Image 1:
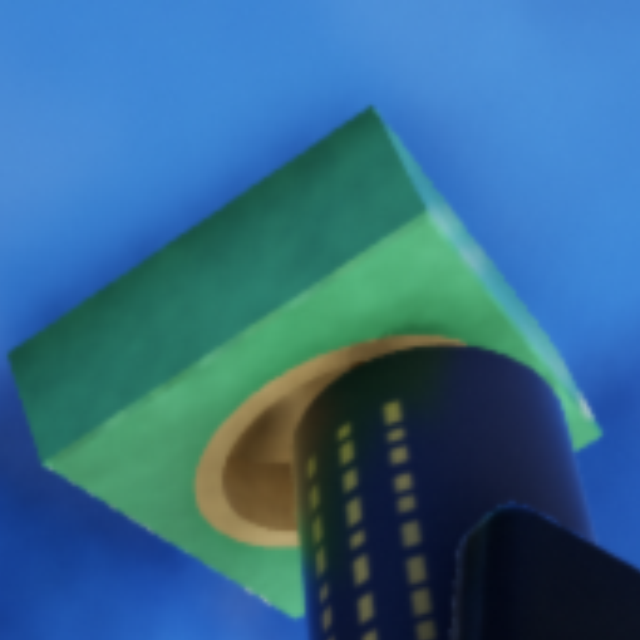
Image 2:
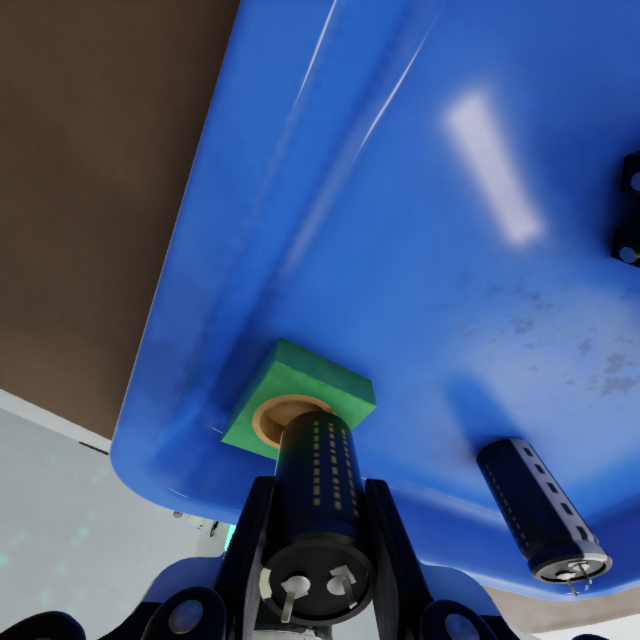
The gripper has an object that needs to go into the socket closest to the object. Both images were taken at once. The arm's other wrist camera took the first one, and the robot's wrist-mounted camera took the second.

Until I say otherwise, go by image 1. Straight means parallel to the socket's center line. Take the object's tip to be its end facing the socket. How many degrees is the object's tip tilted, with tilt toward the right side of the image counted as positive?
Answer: 12°

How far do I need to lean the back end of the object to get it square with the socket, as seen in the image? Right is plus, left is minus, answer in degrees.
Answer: 12°

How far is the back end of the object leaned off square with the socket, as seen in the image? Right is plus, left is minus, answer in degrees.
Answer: -12°

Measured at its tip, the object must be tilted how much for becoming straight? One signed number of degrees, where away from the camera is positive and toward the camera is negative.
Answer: -13°

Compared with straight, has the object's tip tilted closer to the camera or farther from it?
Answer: Farther from the camera.

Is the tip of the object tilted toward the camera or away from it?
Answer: away

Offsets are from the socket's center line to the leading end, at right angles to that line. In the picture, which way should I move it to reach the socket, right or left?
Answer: left

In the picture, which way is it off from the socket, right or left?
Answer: right

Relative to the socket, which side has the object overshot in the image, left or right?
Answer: Right

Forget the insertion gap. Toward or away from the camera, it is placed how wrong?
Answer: Too much toward the camera

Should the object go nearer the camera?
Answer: No
